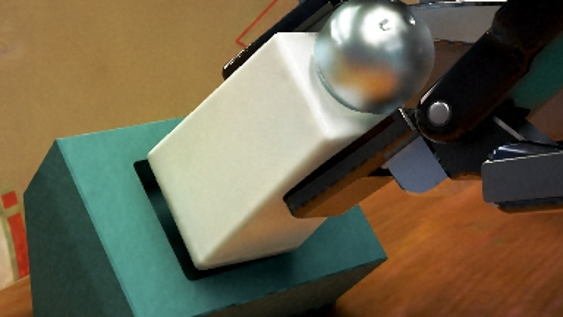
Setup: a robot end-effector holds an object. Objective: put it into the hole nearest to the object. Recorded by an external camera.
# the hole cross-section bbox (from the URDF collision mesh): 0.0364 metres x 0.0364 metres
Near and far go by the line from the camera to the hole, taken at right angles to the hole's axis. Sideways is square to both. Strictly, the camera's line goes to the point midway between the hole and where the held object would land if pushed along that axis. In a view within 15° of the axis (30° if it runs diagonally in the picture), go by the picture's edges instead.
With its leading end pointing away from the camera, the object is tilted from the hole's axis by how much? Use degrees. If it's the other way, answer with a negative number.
-4
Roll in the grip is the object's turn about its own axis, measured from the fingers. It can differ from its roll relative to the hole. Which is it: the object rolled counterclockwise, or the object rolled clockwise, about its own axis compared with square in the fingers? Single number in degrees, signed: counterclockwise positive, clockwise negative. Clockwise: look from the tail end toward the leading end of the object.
-1
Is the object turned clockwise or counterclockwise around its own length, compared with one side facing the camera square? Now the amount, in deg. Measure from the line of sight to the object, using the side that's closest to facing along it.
Clockwise, 27°
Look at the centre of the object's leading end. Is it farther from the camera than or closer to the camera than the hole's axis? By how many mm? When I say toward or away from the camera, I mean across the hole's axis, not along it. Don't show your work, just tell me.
0 mm
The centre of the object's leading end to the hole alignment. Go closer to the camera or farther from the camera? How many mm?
0 mm
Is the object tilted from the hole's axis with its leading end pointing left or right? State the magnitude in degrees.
Left, 3°
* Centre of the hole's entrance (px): [214, 207]
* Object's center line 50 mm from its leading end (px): [329, 98]
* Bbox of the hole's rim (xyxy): [131, 141, 296, 282]
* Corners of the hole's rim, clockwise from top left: [131, 162], [238, 141], [296, 251], [188, 282]
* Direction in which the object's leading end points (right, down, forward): [-0.47, 0.51, 0.72]
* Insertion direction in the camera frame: [-0.40, 0.50, 0.77]
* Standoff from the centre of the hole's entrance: 3 mm
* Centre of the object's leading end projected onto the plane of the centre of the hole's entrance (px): [216, 209]
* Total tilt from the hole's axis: 5°
